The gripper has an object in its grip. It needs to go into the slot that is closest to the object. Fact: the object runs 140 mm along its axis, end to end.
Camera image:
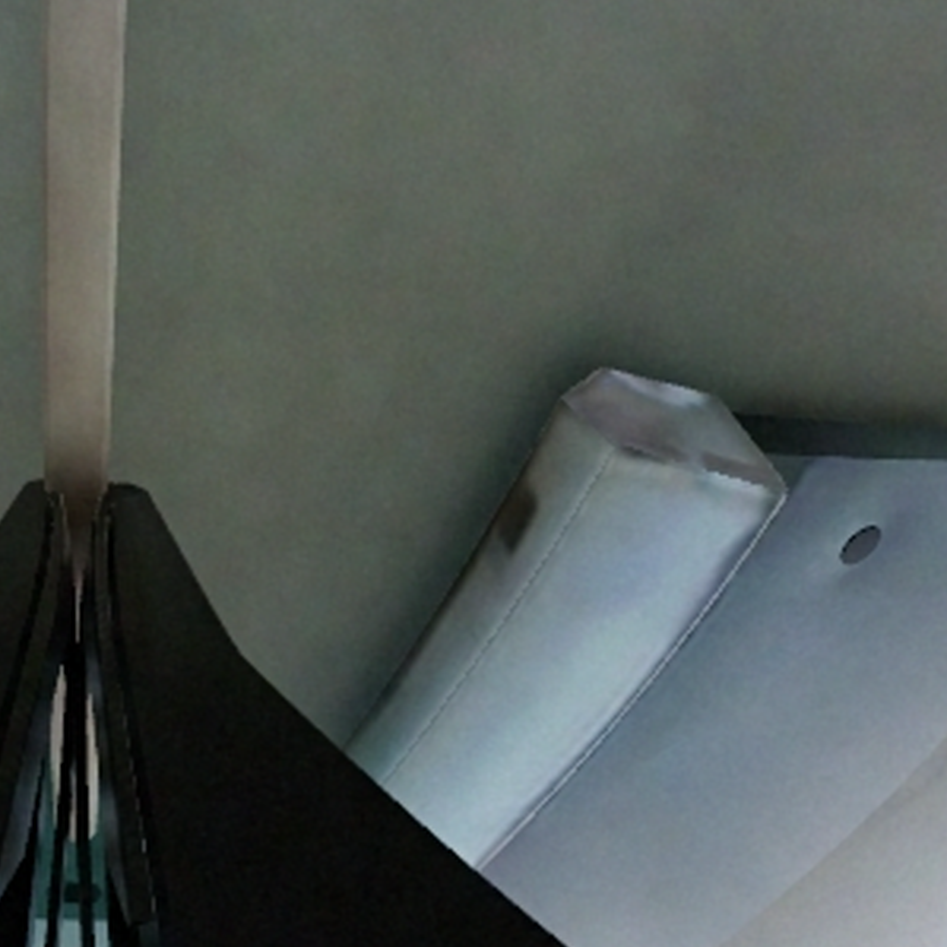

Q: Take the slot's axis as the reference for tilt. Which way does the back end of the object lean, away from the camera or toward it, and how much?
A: Toward the camera, 4 degrees.
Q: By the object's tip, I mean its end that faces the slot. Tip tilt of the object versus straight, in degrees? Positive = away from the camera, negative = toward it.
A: +4°
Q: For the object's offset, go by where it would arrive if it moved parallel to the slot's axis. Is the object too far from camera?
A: Yes
